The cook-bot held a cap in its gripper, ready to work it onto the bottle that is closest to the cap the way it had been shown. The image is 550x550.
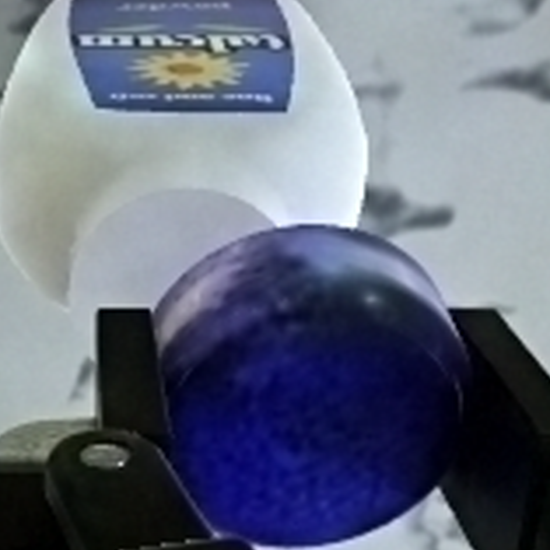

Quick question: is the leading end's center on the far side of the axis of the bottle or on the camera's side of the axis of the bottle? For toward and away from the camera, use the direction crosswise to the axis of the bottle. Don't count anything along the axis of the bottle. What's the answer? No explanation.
Camera's side
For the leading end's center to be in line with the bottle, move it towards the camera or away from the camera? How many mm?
Away, 6.1 mm
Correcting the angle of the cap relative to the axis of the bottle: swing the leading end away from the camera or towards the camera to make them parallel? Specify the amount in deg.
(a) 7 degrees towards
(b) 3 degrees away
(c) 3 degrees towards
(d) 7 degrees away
d
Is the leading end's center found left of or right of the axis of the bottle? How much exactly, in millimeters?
Right, 14.0 mm
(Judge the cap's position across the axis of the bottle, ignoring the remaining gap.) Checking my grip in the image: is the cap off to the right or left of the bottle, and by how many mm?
Right, 14.0 mm
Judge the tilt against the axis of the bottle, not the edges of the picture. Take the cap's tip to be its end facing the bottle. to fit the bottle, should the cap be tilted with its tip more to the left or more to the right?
right
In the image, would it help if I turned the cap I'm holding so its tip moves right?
Yes
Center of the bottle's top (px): [183, 297]
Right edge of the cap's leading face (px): [449, 335]
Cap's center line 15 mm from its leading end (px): [311, 430]
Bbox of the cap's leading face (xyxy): [136, 223, 449, 477]
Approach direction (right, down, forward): [0.06, -0.50, 0.87]
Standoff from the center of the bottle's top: 36.4 mm
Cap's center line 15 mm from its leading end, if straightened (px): [303, 418]
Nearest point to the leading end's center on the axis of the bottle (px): [189, 413]
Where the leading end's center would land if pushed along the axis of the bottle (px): [268, 249]
